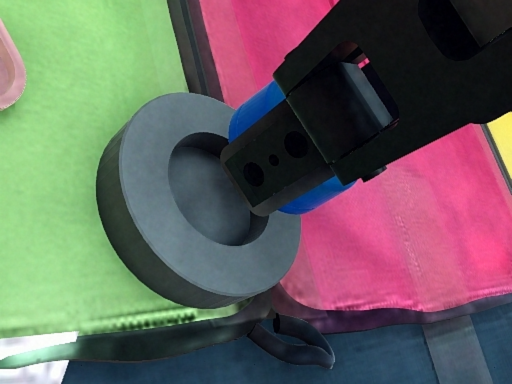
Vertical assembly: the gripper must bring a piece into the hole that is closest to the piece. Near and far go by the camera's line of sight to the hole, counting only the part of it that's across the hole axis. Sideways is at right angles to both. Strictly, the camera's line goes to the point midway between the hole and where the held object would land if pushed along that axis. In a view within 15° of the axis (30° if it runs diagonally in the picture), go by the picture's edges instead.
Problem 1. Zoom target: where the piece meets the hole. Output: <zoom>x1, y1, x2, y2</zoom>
<zoom>140, 40, 390, 290</zoom>
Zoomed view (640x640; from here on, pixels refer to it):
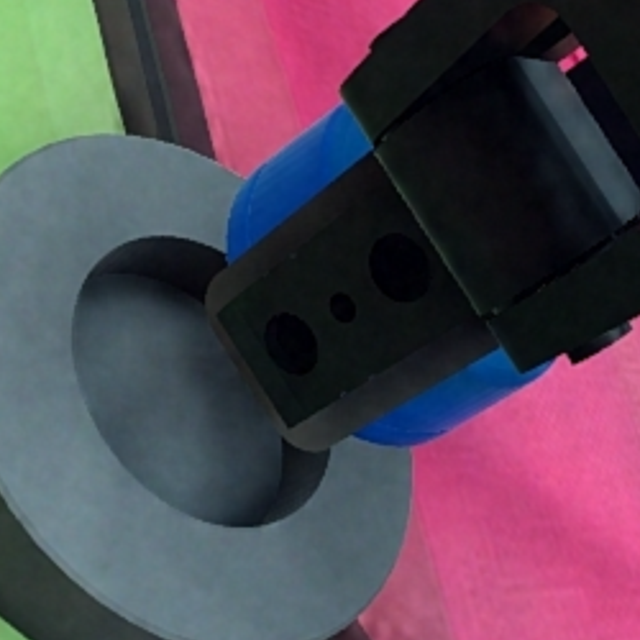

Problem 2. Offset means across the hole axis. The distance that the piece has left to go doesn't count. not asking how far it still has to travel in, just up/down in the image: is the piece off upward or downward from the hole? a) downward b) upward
a

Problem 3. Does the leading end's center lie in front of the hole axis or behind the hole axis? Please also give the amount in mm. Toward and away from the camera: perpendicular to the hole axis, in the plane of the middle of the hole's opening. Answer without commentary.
Behind, 3.9 mm

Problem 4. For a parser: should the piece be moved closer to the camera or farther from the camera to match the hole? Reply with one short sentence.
It should be moved closer to the camera.

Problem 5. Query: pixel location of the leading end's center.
(351, 301)

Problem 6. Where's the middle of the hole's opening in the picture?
(210, 377)

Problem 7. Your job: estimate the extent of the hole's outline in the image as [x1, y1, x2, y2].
[72, 236, 332, 527]

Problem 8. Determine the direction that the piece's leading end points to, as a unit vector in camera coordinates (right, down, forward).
[-0.62, 0.40, 0.67]

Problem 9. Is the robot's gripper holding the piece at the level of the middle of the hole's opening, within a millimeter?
No

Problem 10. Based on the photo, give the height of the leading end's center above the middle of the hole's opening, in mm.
24.2 mm

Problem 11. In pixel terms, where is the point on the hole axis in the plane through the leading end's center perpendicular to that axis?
(325, 297)

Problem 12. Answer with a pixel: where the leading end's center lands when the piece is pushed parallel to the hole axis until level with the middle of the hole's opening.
(236, 379)
